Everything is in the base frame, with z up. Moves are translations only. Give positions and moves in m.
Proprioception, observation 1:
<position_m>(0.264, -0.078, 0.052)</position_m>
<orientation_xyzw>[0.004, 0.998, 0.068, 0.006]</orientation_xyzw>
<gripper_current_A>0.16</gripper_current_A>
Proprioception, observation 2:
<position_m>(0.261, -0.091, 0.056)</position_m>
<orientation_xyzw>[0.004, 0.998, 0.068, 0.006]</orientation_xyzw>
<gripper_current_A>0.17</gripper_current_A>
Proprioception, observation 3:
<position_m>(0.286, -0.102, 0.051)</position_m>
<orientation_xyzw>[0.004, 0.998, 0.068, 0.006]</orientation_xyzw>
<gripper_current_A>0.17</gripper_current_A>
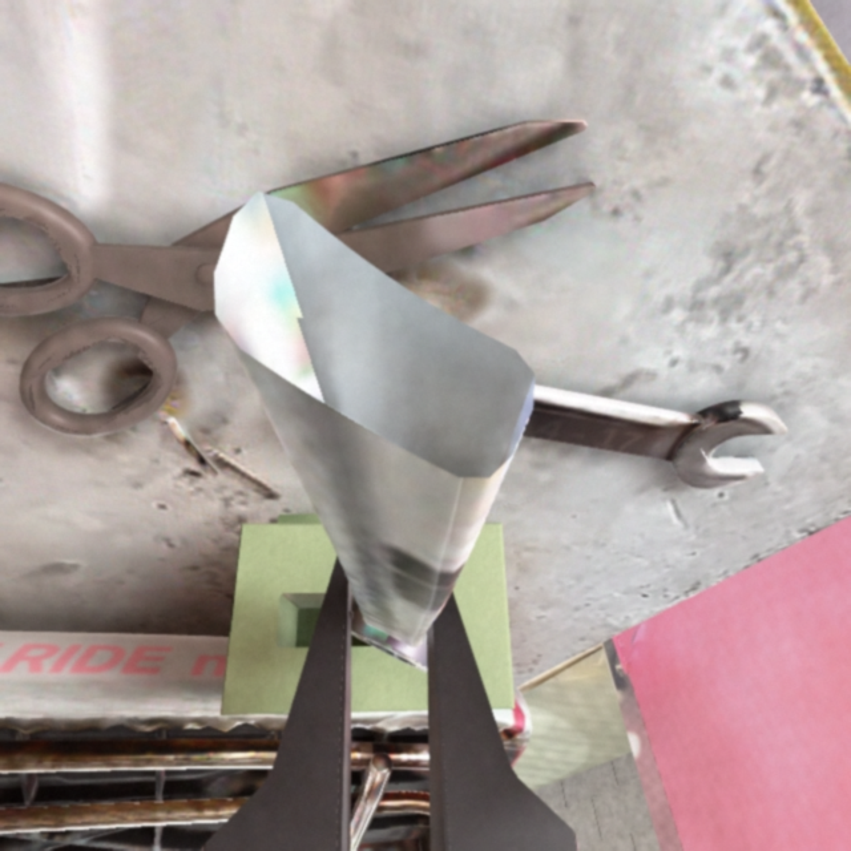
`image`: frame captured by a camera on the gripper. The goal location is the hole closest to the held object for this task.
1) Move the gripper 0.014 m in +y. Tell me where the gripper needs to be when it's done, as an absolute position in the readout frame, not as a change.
(0.286, -0.088, 0.051)
